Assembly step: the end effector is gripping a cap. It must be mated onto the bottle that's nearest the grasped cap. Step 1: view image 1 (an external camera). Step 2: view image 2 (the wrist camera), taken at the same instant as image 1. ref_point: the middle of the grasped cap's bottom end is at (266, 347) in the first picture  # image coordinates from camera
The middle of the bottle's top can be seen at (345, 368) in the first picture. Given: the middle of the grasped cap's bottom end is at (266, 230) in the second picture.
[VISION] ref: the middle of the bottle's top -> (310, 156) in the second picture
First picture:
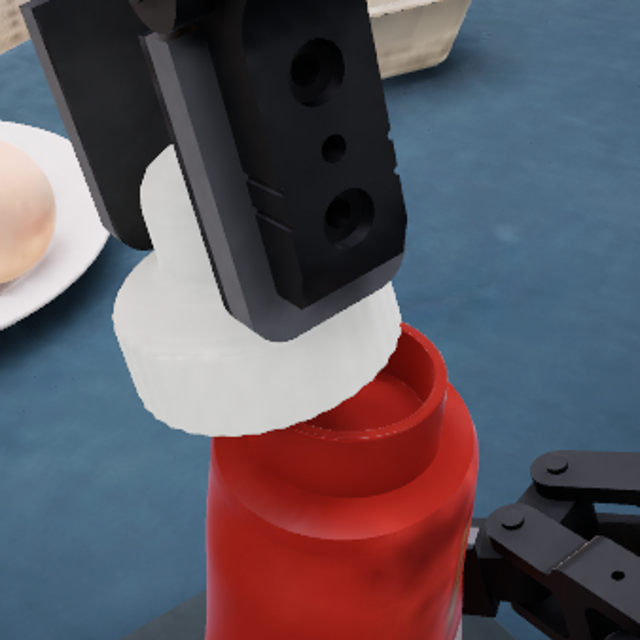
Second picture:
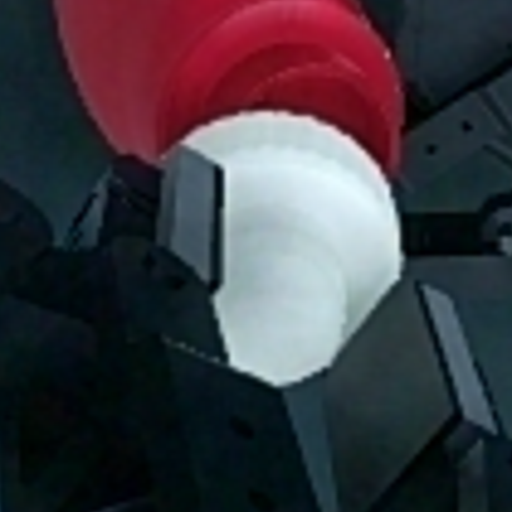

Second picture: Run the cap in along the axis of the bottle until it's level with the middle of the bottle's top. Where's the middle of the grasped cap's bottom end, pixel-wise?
(252, 210)
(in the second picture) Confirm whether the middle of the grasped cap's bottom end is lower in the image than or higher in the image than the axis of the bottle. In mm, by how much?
lower, 8.1 mm
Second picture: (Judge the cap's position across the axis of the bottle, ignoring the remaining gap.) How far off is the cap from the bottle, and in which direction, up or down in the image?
8.1 mm down
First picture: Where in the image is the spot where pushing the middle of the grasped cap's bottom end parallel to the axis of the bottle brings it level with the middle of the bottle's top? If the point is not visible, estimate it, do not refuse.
(266, 386)
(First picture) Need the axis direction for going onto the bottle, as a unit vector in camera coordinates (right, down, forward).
[0.07, 0.78, 0.62]
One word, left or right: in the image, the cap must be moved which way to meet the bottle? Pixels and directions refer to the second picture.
right
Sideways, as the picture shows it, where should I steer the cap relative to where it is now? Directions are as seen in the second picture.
Further right
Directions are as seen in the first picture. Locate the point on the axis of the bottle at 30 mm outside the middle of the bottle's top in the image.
(352, 194)
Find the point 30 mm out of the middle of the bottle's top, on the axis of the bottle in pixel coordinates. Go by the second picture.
(379, 236)
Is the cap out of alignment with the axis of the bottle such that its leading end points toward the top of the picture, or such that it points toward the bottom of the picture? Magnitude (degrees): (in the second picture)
up, 1 deg
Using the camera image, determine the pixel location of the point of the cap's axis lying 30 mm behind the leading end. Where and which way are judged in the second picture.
(270, 333)
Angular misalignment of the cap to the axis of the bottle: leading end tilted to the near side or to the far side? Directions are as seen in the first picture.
near side
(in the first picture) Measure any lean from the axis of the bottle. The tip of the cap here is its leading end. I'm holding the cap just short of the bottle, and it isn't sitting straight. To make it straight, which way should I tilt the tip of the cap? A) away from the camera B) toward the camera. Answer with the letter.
A
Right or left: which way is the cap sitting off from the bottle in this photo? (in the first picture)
left
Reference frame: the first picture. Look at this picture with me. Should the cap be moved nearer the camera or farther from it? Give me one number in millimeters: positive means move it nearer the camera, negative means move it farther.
-4.2 mm
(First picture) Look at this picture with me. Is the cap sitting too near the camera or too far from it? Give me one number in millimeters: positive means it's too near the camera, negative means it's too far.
+4.2 mm
